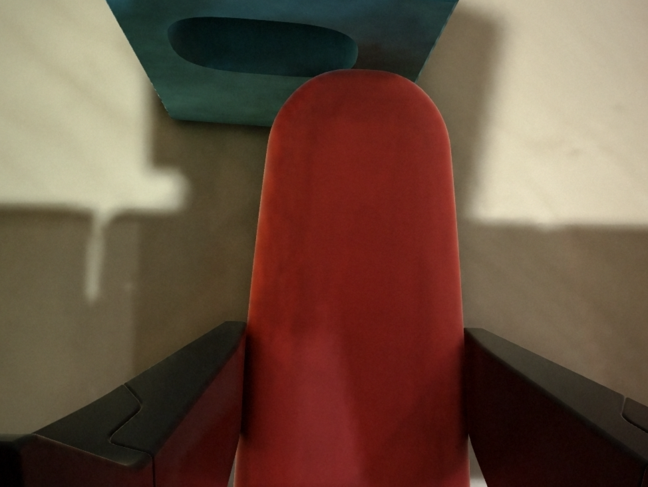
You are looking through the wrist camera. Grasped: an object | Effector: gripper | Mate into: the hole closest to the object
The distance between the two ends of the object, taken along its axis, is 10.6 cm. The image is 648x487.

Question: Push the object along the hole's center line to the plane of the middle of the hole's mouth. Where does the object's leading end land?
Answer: (360, 60)
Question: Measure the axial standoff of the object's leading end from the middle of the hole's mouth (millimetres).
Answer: 3.5
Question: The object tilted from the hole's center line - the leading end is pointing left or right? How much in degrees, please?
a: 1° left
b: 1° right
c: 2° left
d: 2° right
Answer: c
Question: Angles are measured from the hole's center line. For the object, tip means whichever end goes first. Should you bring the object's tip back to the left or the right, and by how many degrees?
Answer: The right, 2°
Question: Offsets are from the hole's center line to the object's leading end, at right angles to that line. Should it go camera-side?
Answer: Yes.
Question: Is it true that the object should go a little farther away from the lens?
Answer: No
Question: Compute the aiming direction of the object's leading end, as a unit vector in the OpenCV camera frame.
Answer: [0.03, -0.99, 0.12]
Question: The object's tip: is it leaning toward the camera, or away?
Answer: toward
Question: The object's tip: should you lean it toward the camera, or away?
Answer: away
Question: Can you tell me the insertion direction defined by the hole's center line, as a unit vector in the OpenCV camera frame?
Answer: [0.06, -0.98, 0.17]
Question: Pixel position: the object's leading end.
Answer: (359, 77)
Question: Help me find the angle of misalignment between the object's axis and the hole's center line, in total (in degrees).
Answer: 3
